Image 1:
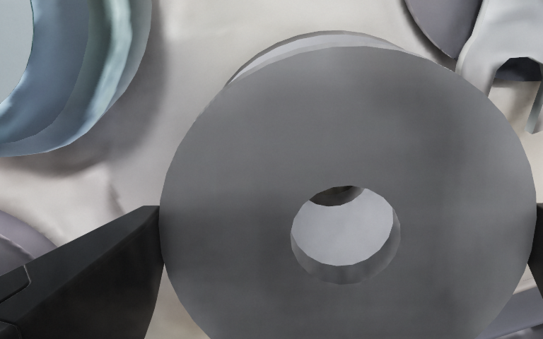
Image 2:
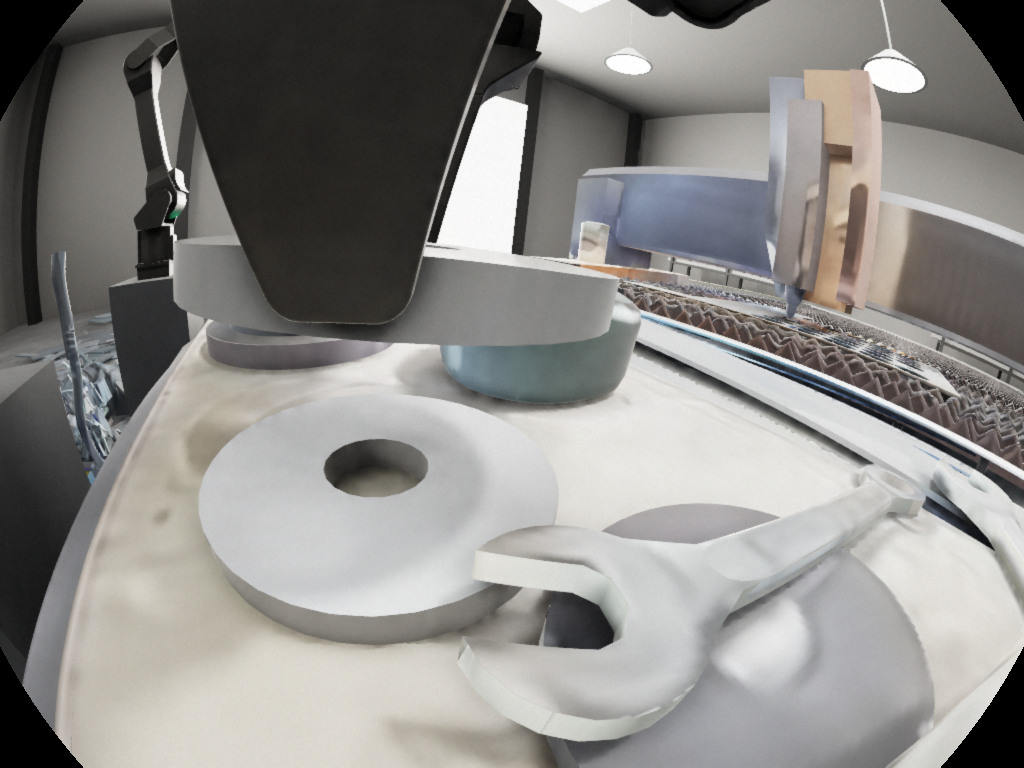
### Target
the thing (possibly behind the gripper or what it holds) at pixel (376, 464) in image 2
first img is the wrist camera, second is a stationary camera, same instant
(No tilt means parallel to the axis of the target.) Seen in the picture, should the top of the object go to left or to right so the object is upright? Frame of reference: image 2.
left
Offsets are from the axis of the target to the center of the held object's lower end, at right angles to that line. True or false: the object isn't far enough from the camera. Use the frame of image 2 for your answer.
False
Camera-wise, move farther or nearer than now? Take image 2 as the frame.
Nearer
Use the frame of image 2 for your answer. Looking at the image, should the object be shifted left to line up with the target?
Yes
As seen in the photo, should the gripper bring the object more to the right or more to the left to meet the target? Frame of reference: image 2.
It should bring it more to the left.
